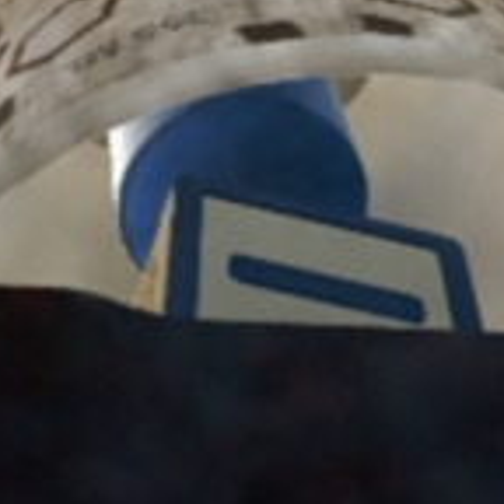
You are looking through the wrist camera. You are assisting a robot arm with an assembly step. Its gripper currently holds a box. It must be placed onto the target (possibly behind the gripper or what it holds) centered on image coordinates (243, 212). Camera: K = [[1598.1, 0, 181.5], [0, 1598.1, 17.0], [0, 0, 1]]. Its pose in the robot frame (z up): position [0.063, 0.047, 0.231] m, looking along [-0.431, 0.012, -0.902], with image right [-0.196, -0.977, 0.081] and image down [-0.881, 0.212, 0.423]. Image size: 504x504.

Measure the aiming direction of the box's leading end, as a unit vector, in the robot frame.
[-0.01, -0.10, -0.99]
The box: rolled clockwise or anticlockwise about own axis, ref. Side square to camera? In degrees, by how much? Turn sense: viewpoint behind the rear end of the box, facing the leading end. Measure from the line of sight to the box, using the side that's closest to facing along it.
20 degrees clockwise
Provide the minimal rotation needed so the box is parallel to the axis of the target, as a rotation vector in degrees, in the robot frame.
[6, 0, 0]
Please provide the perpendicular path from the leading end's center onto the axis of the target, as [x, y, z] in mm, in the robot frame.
[-1.8, 0.5, 0.0]
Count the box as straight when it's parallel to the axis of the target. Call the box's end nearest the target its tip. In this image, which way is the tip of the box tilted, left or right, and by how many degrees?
Right, 6 degrees
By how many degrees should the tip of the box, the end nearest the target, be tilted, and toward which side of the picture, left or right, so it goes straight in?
6° to the left
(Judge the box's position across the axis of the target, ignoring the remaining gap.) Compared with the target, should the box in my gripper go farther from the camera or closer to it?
It should go farther from the camera.
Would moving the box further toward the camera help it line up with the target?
No
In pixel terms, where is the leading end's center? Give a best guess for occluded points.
(273, 327)
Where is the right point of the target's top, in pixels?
(369, 185)
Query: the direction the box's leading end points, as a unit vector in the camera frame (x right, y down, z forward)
[0.02, -0.44, 0.90]
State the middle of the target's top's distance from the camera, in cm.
18.7 cm
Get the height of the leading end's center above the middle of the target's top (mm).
24.9
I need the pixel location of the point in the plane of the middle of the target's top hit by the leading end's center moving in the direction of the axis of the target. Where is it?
(244, 198)
